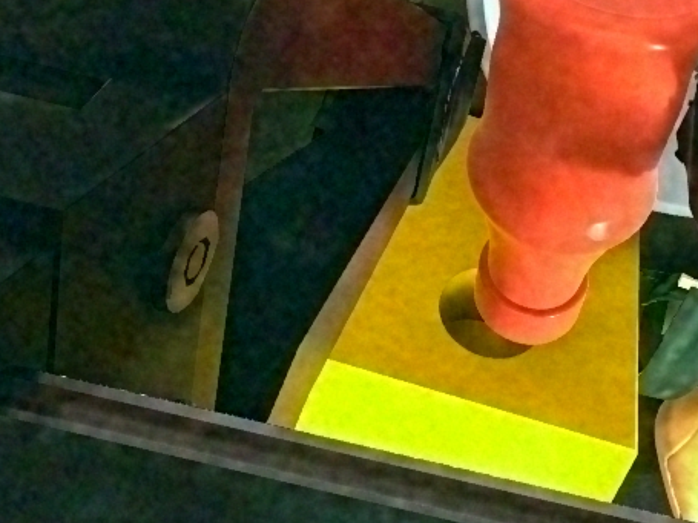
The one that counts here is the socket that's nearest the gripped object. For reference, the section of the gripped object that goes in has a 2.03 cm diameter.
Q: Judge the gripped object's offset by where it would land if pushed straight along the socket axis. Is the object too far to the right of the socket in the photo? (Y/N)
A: Y
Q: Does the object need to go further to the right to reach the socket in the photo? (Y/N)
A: N
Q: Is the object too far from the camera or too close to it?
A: Too close to the camera, by 11.5 mm.
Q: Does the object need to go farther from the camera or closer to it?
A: Farther from the camera, by 11.5 mm.
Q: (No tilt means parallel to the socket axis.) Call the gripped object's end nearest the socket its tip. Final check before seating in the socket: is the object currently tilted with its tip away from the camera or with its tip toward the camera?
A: It is tilted with its tip 7.5° away from the camera.
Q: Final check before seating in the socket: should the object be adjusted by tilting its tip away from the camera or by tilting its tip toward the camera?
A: It should be adjusted by tilting its tip 7.5° toward the camera.
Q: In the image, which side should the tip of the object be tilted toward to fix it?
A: Left
